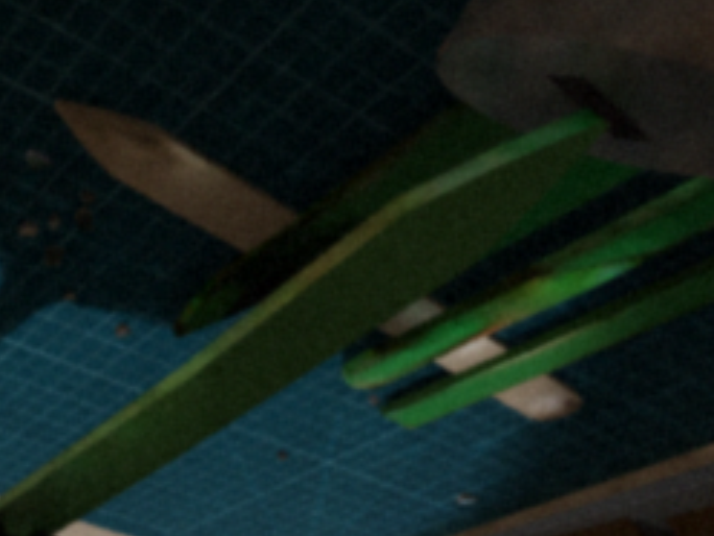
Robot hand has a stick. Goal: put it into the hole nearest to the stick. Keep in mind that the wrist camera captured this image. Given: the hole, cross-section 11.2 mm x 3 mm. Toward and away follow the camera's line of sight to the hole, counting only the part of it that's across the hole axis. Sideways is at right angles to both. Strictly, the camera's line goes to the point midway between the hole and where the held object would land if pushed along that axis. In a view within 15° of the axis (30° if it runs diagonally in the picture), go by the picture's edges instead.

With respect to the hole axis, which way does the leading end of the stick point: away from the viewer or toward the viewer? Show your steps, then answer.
If it were straight, the stick would be seen about 70° from end-on
It's seen about 85° from end-on
Its back end leans 85 - 70 = 15° away from the viewer, so its leading end points toward the viewer
Answer: Toward
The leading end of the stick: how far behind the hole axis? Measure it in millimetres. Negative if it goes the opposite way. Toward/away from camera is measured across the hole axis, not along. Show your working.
Leading end at (598, 116), hole at (599, 108)
Gap along the axis ≈ 0.8 mm
Pushed straight in, it lands at (604, 107)
Its miss has a component of 3.2 px toward the viewer
Scale that way ≈ 4.98 px/mm
Offset = 3.2 / 4.98 = 0.6 mm
Answer: -0.6
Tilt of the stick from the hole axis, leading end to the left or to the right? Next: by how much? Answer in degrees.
Right, 22°
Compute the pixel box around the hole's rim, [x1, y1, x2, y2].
[542, 74, 655, 142]
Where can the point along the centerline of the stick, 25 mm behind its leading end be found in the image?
(332, 299)
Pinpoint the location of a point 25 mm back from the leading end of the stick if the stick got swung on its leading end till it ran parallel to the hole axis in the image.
(424, 376)
